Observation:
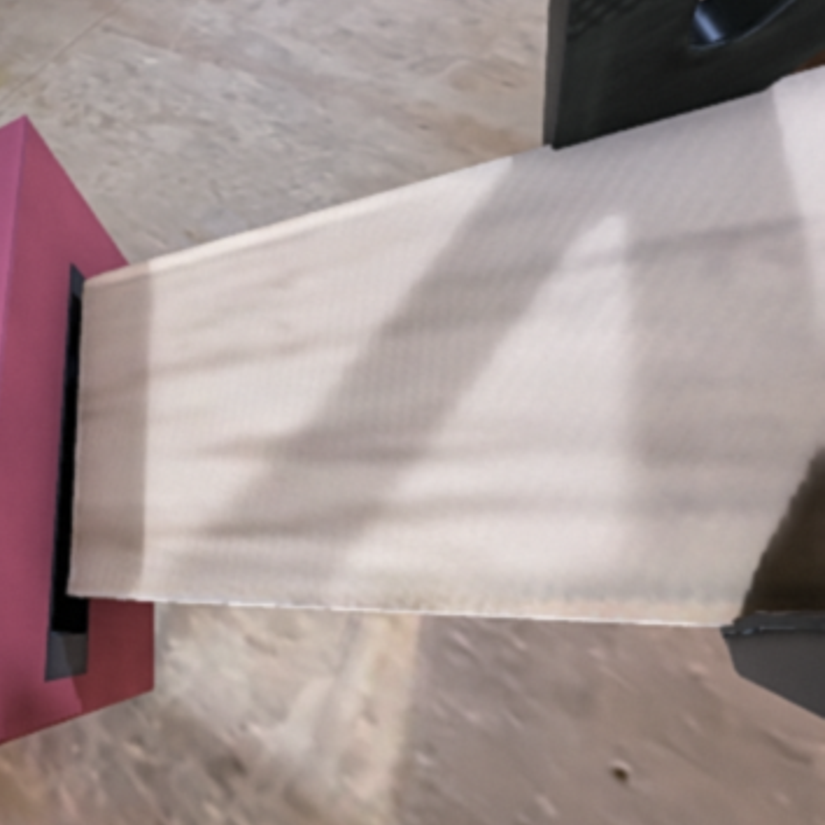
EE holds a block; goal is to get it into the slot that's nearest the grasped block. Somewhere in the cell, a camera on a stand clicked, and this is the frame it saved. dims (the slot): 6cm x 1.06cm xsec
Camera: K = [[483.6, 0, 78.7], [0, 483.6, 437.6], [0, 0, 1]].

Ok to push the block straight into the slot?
No. Swing the block's rear end 3 deg to the near side, pivoting on its leading end. Move the block 4.2 mm toward the bottom of the picture. Then guide it straight in.
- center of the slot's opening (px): [78, 452]
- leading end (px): [84, 427]
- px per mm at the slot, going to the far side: 2.8
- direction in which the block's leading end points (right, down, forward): [-0.89, 0.11, 0.44]
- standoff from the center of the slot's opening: 2.4 mm
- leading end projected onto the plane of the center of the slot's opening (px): [72, 428]
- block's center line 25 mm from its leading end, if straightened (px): [232, 405]
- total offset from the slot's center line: 4.3 mm
